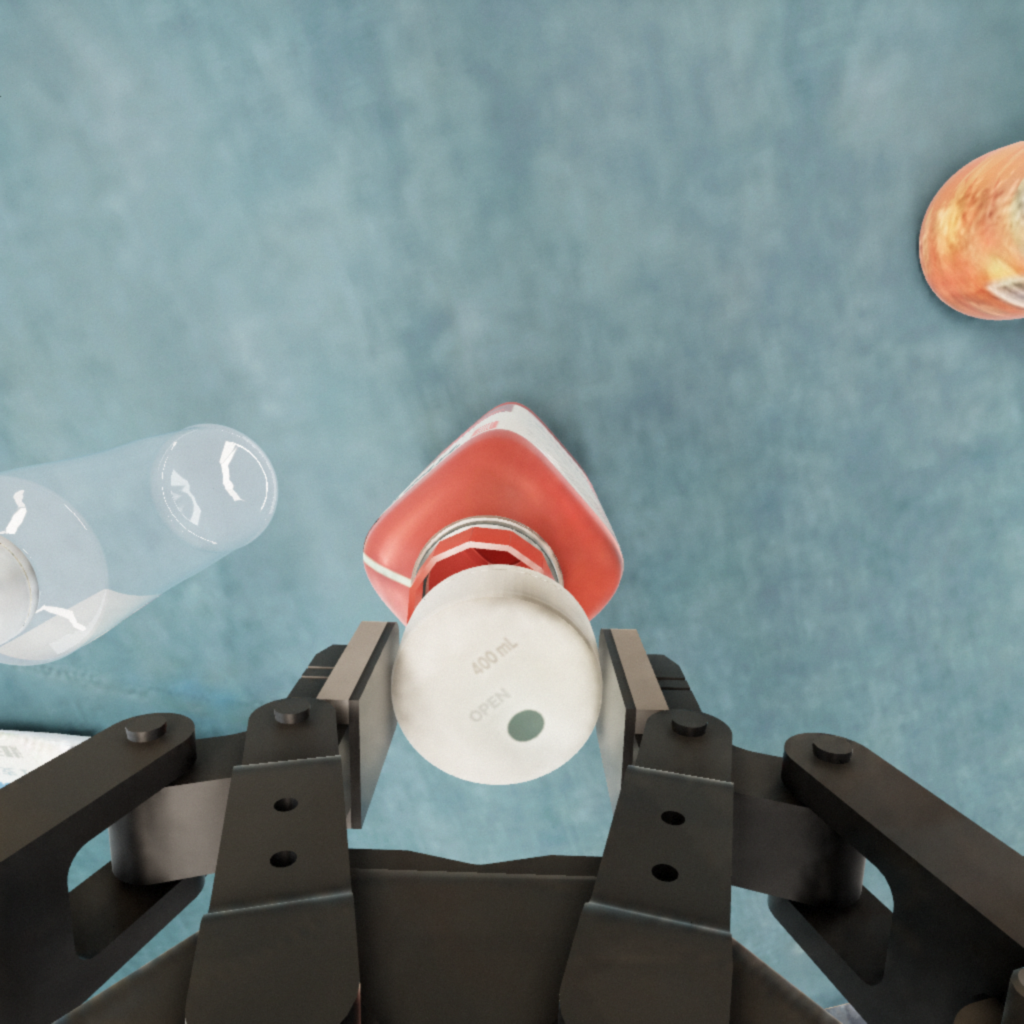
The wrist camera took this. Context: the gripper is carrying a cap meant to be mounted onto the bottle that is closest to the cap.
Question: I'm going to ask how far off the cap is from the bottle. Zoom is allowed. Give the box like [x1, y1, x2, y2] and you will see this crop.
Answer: [330, 510, 620, 800]
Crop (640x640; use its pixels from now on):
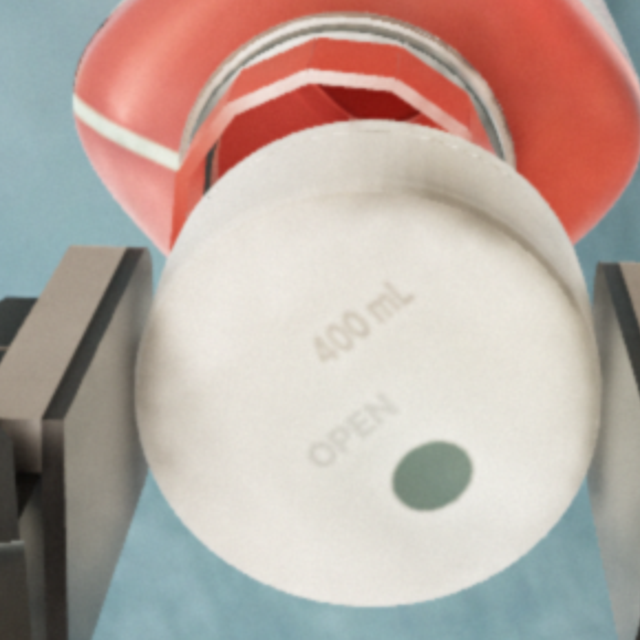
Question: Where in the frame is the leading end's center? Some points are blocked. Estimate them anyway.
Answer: (374, 319)
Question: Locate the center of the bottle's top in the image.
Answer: (335, 231)
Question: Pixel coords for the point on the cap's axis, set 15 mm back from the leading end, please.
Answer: (368, 395)
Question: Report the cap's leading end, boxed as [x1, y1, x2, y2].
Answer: [161, 118, 586, 506]
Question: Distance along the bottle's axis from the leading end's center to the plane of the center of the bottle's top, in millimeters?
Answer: 15 mm
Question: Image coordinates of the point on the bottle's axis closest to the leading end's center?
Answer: (325, 284)
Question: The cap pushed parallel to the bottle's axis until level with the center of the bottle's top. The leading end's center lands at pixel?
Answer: (379, 263)
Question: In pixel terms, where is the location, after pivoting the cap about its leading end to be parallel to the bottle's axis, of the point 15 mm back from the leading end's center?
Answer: (367, 385)
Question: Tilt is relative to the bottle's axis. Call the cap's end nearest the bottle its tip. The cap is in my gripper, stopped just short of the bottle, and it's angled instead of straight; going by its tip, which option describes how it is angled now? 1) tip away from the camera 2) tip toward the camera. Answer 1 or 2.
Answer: 2
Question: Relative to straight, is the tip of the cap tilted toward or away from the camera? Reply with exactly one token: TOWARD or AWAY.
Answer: TOWARD
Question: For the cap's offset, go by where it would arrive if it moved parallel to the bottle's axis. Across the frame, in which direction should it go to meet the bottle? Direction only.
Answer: left
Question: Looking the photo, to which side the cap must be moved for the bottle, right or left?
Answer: Left
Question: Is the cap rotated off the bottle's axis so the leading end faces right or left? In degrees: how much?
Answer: Left, 1 deg
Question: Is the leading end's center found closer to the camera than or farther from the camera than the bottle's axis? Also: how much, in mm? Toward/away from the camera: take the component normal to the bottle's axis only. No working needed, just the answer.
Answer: Farther, 3 mm
